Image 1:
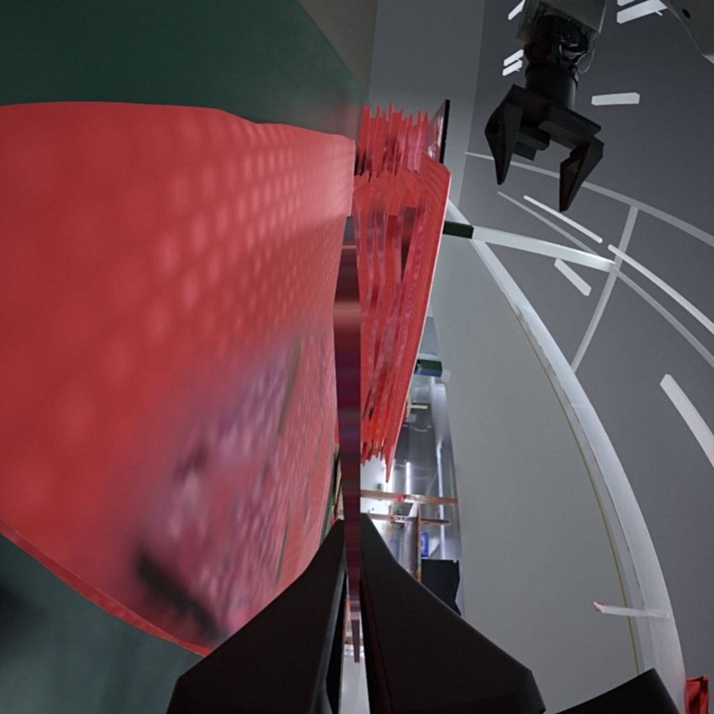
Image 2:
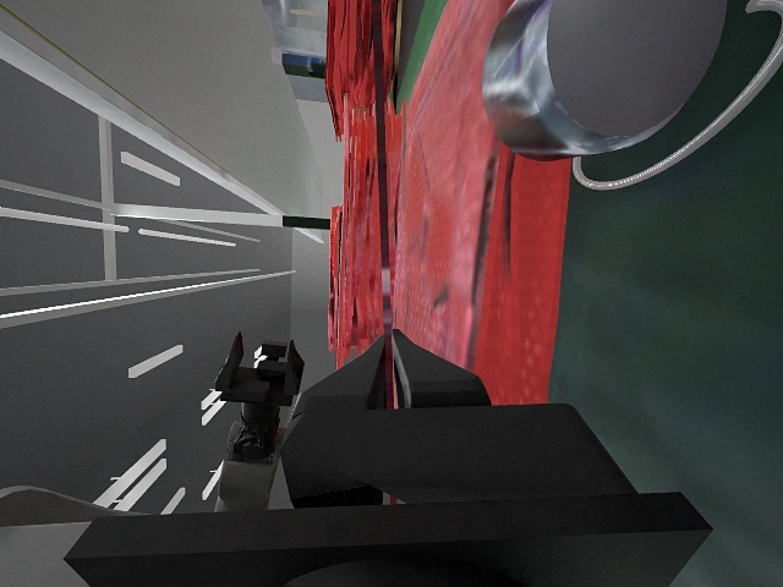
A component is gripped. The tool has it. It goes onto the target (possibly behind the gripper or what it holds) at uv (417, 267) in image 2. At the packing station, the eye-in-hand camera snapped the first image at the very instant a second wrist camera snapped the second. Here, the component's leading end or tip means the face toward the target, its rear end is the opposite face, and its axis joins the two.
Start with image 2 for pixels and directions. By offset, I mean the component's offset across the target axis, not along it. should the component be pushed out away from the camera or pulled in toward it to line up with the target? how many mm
pulled in toward the camera, 2.4 mm

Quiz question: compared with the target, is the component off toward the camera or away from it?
Away from it

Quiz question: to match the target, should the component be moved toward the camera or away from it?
Toward it

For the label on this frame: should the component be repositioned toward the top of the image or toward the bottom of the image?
Bottom

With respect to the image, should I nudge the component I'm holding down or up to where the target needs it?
down

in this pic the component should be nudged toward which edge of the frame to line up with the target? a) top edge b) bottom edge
b

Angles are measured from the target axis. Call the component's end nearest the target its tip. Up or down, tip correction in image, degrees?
Down 5°

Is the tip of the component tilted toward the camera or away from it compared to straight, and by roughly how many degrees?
Toward the camera, 7°

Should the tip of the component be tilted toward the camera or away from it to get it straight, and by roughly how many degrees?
Away from the camera, 7°
